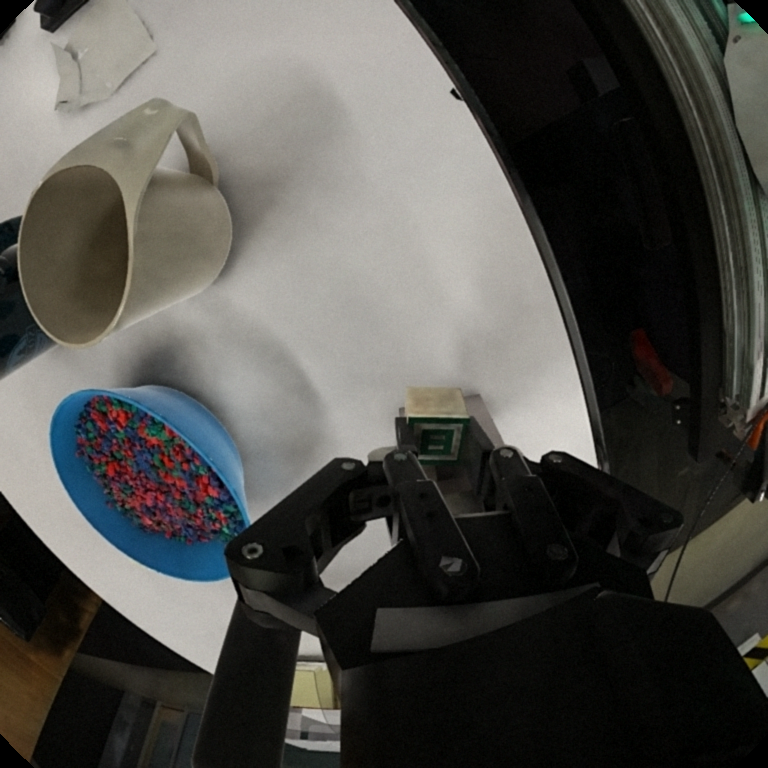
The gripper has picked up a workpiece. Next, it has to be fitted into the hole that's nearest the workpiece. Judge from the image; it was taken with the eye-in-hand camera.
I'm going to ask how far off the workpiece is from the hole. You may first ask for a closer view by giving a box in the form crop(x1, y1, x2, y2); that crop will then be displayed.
crop(290, 330, 510, 550)
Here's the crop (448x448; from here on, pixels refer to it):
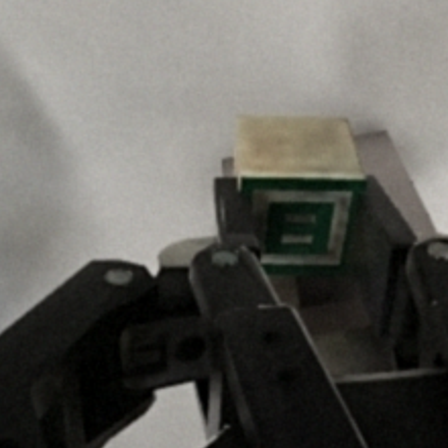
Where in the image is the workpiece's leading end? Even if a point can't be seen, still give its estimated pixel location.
(287, 238)
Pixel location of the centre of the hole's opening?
(358, 285)
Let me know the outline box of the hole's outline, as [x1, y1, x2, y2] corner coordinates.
[291, 239, 433, 337]
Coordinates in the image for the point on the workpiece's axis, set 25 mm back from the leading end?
(297, 156)
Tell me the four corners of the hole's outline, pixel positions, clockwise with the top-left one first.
(291, 260), (403, 239), (433, 313), (305, 337)
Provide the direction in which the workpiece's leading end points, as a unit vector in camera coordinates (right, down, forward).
[-0.02, 0.87, 0.50]
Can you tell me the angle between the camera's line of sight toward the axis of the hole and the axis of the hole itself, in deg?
50°
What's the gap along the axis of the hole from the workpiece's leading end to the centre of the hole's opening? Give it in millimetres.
6.2 mm
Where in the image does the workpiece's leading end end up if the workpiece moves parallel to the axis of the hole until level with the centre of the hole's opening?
(290, 257)
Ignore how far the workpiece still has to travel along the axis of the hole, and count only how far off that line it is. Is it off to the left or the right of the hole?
left
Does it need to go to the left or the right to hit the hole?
right
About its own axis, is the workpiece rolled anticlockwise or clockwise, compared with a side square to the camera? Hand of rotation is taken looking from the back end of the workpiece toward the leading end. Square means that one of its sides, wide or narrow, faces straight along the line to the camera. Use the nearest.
anticlockwise
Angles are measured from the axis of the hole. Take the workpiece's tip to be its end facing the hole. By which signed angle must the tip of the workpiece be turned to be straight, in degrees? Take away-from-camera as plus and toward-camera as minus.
-4°
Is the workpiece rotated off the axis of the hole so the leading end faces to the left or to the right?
left
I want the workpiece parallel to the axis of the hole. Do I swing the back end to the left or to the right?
left
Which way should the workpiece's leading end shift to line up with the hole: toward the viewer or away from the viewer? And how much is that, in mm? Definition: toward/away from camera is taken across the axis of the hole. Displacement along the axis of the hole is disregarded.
toward, 14.8 mm
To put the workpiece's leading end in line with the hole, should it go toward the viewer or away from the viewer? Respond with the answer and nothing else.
toward
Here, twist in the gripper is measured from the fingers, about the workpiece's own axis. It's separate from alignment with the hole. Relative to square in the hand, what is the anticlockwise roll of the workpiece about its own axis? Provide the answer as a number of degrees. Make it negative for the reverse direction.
-3
